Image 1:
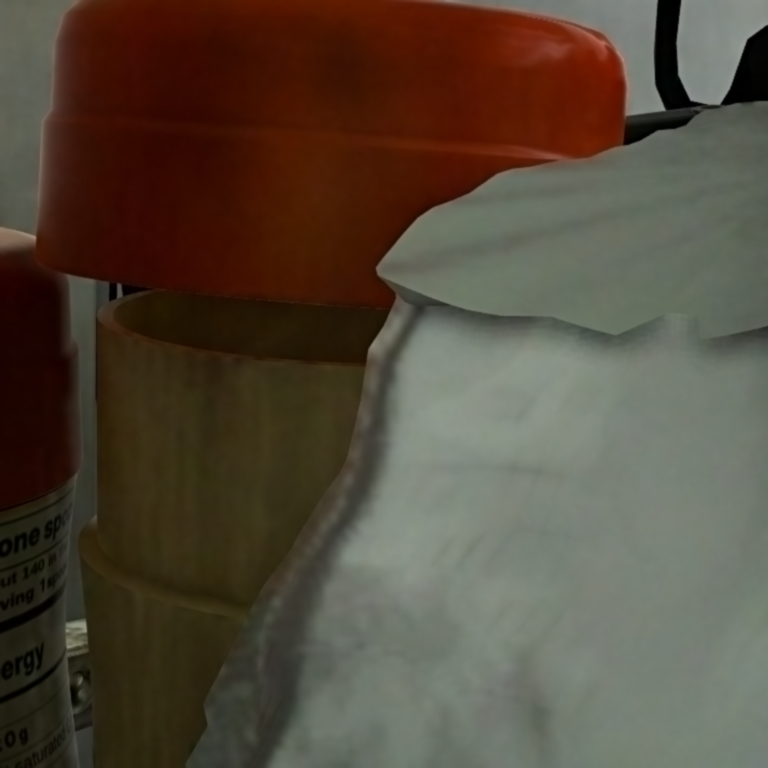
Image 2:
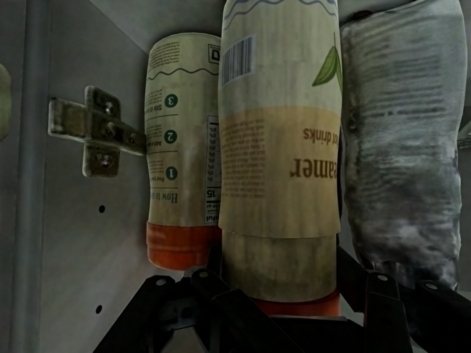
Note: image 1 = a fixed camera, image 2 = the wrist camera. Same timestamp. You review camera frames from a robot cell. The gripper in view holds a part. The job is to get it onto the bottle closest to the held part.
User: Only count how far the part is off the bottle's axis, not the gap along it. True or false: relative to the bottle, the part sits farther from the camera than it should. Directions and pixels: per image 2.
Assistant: True
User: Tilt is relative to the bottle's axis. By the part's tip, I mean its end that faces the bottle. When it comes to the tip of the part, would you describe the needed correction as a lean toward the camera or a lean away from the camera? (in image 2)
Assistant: Toward
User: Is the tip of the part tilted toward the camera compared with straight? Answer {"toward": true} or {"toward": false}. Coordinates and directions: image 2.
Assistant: {"toward": false}
